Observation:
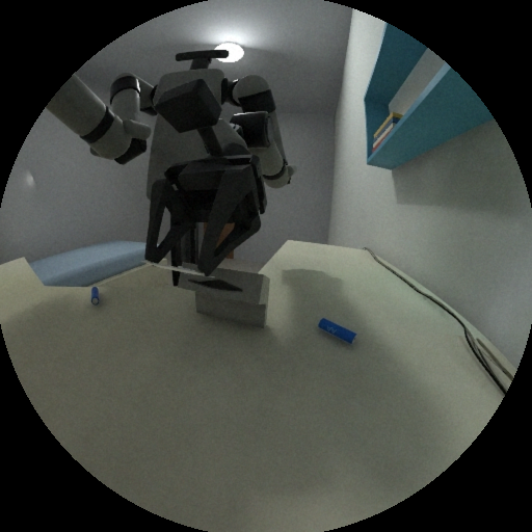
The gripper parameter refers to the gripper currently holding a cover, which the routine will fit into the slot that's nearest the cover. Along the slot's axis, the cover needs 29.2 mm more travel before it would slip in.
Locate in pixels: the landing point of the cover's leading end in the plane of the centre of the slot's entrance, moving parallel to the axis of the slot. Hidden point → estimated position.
(204, 276)
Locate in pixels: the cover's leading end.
(189, 272)
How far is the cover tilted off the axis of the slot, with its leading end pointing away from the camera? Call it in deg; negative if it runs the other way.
0
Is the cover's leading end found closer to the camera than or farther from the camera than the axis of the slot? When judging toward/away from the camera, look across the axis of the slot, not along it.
Farther
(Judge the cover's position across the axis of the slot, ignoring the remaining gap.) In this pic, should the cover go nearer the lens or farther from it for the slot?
Nearer
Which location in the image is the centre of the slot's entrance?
(213, 283)
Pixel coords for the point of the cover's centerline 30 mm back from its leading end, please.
(169, 265)
